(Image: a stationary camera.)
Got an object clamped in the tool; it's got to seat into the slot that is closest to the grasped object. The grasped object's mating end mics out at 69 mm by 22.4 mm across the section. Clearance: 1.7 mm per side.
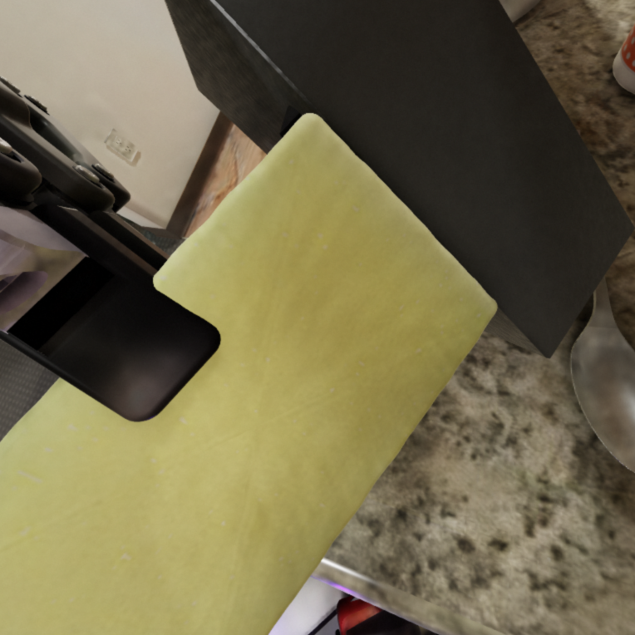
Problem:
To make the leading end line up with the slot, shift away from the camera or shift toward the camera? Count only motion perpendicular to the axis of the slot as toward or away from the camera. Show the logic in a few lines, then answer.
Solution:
Leading end at [402, 220], slot at [373, 211]
Gap along the axis ≈ 1.1 mm
Pushed straight in, it lands at [404, 217]
Its miss has a component of 15.3 px toward the camera
Scale that way ≈ 1.14 px/mm
Offset = 15.3 / 1.14 = 13.4 mm
Answer: away
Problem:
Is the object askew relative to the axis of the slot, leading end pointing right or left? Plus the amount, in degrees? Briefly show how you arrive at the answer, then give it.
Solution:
Leading end at [402, 220]
50 mm back along its center line: [279, 371]
If it were straight, that would be at [279, 372]
The difference has a component of 0.4 px left
At about 4.06 px/mm, that's 0.4 / 4.06 = 0.1 mm
Its rear end leans asin(0.1 / 50) = 0° that way
Answer: 0°
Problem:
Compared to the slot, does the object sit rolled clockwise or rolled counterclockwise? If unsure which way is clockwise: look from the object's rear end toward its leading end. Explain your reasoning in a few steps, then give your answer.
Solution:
Across its leading end, its midline runs from [307, 123] to [476, 296]
Matched to the slot, that would run from [307, 121] to [474, 295]
So it's rolled about 2° counterclockwise
Answer: counterclockwise
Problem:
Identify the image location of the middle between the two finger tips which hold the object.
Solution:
[197, 354]
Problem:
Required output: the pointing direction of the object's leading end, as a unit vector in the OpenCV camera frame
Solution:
[0.63, -0.77, 0.15]
